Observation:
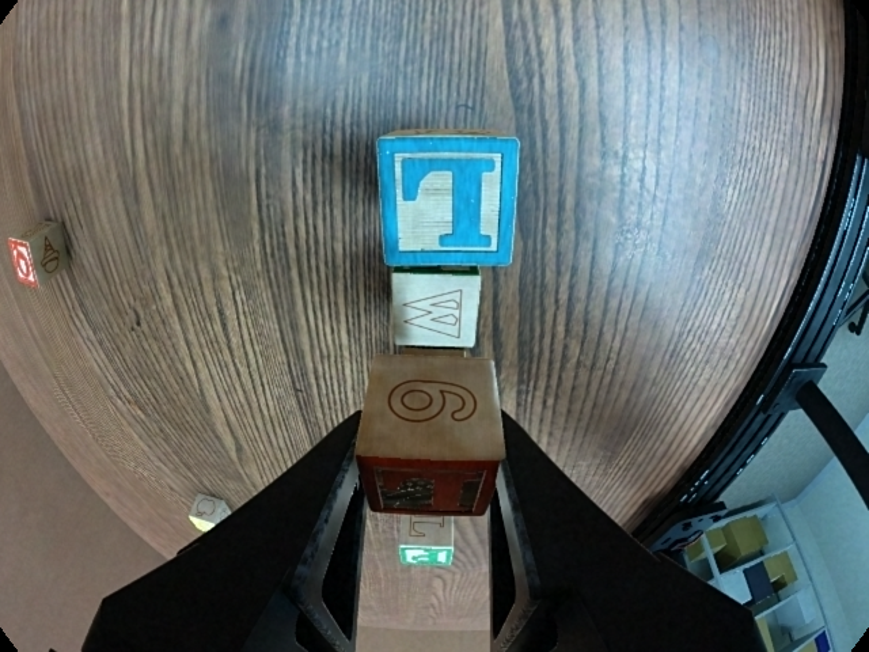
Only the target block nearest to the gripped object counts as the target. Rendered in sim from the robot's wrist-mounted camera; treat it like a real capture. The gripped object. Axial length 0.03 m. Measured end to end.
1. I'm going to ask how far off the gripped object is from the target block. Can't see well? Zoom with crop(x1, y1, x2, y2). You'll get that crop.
crop(300, 190, 660, 550)
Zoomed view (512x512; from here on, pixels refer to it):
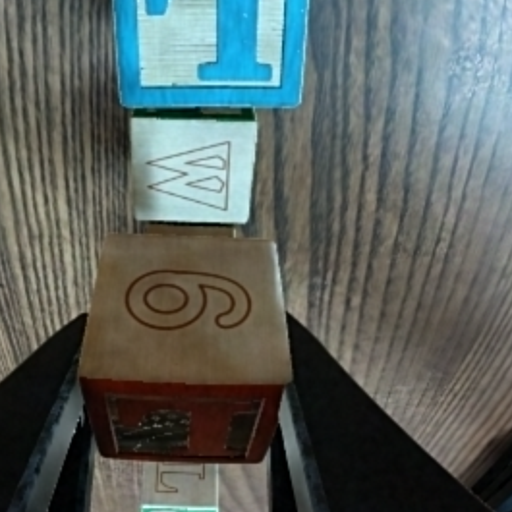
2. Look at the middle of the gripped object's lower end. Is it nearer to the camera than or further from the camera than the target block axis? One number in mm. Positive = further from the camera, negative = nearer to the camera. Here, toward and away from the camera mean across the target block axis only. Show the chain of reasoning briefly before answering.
Leading end at (187, 289), target block at (192, 174)
Gap along the axis ≈ 35.9 mm
Pushed straight on, it lands at (192, 187)
Its miss has a component of 12.8 px further from the camera
Scale that way ≈ 3.46 px/mm
Offset = 12.8 / 3.46 = 3.7 mm
Answer: 3.7
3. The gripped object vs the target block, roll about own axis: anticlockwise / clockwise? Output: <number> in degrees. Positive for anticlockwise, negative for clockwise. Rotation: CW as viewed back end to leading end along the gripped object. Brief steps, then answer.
Across its leading end, its midline runs from (110, 285) to (265, 291)
Matched to the target block, that would run from (110, 286) to (265, 291)
So it's rolled about 1° clockwise
Answer: -1
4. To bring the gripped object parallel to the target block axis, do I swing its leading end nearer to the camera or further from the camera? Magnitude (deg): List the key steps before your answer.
If it were straight, the gripped object would be seen about 44° from end-on
It's seen about 49° from end-on
Its back end leans 49 - 44 = 5° further from the camera, so its leading end points nearer to the camera
Answer: Further, 5°
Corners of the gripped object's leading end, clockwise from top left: (103, 228), (276, 235), (255, 336), (116, 331)
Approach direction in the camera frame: [0.02, -0.55, 0.83]
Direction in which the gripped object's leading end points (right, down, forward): [0.02, -0.62, 0.78]
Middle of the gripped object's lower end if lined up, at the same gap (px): (187, 275)
